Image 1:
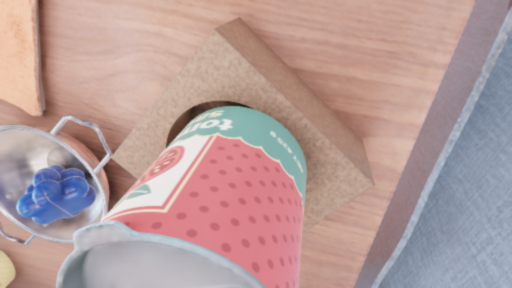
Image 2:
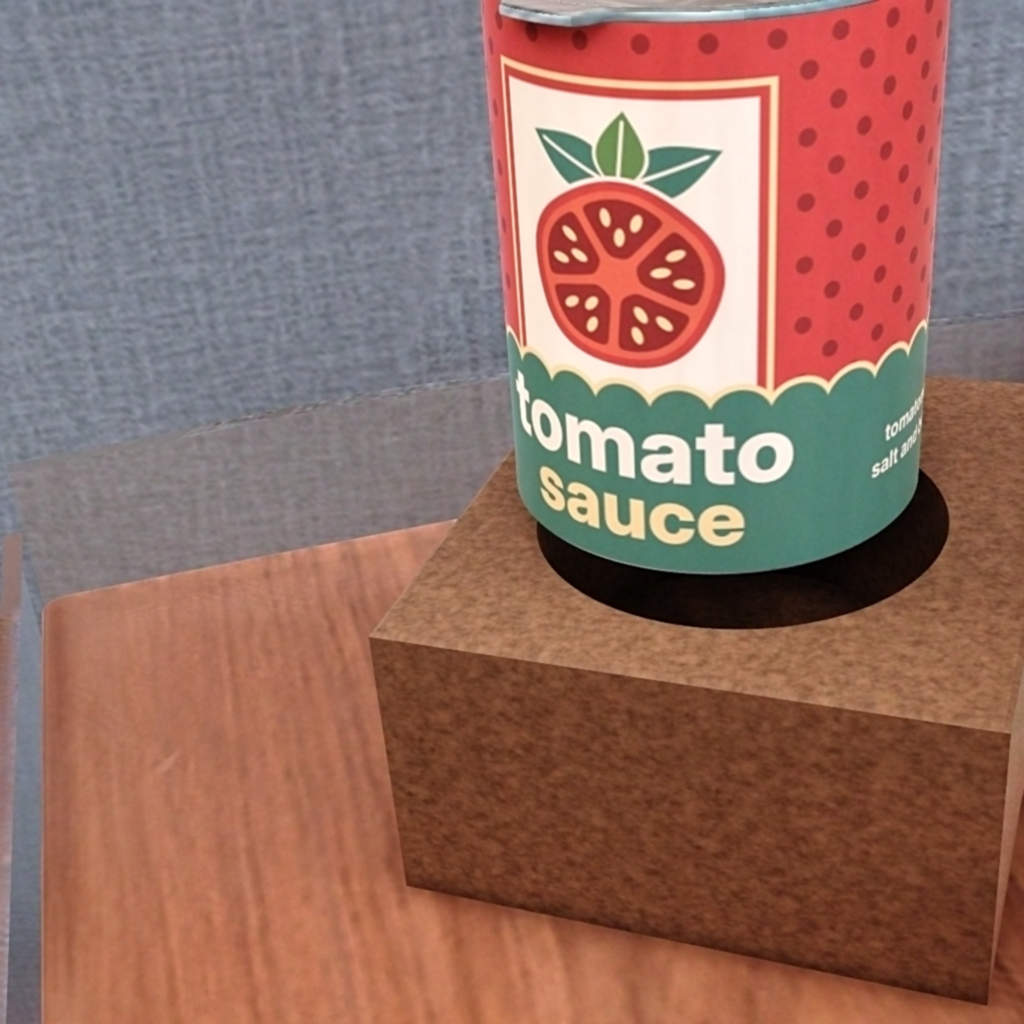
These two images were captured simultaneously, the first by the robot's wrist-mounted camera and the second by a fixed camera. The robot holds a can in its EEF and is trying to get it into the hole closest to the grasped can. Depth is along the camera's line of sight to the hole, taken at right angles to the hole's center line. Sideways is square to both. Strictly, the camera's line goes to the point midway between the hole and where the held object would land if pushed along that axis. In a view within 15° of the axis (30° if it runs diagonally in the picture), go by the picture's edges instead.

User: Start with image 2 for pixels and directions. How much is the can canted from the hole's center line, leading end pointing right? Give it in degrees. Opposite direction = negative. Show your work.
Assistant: Leading end at (714, 470)
50 mm back along its center line: (712, 173)
If it were straight, that would be at (706, 173)
The difference has a component of 5.6 px right
At about 6.84 px/mm, that's 5.6 / 6.84 = 0.8 mm
Its back end leans asin(0.8 / 50) = 1° that way, so its leading end points left
Final answer: -1
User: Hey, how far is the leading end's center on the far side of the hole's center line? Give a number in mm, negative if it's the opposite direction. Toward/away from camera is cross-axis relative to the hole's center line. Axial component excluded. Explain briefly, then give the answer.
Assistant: Image 2: leading end at (714, 470), hole at (738, 513)
Image 1: leading end at (239, 167), hole at (227, 162)
Let g be the gap along the axis, d the offset away from image 2's camera, and s the offset to the right in image 2
s ≈ -3.8 mm
In image 2 it looks 7.1 mm out along the axis: 0.86 g + 0.51 d = 7.1
In image 1 it looks 6.3 mm across the axis (right is positive): 1.0 d - 0.05 s = 6.3
Solving: g = 4.6 mm, d = 6.1 mm
Final answer: 6.1
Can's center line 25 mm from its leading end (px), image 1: (226, 199)
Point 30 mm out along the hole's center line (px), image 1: (210, 198)
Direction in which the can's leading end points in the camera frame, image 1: [0.18, -0.46, 0.87]
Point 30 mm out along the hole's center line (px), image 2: (735, 342)
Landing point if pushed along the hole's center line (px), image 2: (714, 495)
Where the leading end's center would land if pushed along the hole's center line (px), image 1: (241, 163)
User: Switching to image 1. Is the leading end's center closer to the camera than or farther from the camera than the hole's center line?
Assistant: Closer
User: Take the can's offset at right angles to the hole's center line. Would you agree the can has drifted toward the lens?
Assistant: Yes
